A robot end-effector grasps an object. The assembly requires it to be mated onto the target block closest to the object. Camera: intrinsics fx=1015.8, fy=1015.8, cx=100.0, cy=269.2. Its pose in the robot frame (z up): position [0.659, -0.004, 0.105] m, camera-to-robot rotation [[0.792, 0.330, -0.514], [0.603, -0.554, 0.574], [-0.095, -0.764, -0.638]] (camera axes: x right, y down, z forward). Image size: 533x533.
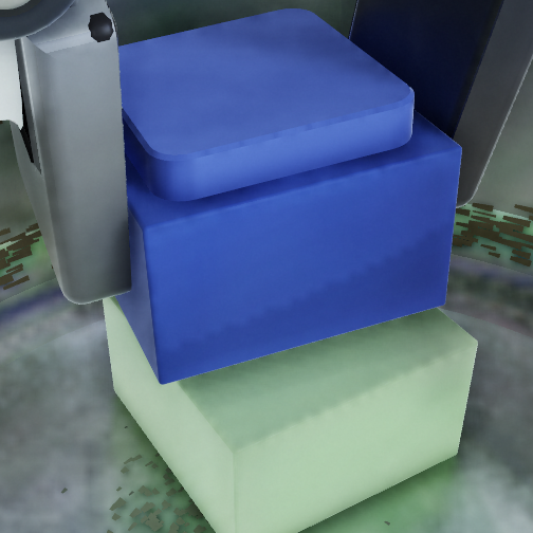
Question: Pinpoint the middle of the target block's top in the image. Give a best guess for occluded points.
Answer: (278, 309)

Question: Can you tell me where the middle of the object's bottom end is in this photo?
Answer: (246, 263)

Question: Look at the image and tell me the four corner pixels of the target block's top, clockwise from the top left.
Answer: (97, 281), (313, 198), (482, 341), (233, 456)

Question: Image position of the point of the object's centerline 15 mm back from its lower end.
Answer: (242, 148)

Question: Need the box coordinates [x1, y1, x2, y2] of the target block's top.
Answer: [97, 198, 482, 456]

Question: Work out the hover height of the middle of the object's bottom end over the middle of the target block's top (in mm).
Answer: 6.5

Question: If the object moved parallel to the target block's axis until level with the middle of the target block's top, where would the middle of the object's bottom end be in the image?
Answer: (247, 305)

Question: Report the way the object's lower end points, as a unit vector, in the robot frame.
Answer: [0.06, -0.04, -1.00]

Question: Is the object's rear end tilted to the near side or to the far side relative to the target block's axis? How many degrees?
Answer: 3.8° to the far side

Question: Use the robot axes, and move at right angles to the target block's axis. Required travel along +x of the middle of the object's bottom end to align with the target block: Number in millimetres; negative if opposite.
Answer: 3.5

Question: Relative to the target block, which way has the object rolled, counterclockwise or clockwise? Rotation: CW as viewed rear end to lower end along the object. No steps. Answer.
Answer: Clockwise

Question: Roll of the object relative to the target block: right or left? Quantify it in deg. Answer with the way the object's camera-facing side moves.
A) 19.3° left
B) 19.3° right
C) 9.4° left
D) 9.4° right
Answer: C

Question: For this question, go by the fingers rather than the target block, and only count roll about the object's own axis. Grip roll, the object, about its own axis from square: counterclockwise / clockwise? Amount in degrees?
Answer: 1.4° counterclockwise

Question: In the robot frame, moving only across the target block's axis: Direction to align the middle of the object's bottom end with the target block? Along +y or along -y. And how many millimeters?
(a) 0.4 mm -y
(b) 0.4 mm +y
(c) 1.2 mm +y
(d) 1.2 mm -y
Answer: c

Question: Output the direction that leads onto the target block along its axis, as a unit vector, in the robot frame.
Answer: [0.00, 0.00, -1.00]

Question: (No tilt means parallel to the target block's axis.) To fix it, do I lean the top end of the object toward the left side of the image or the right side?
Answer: Right side

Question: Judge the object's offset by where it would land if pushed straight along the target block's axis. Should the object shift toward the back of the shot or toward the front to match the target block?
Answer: Toward the front

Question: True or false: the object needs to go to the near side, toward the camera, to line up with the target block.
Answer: True

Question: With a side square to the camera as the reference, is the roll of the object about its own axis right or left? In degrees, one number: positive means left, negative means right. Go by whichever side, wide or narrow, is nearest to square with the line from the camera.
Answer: -21.2
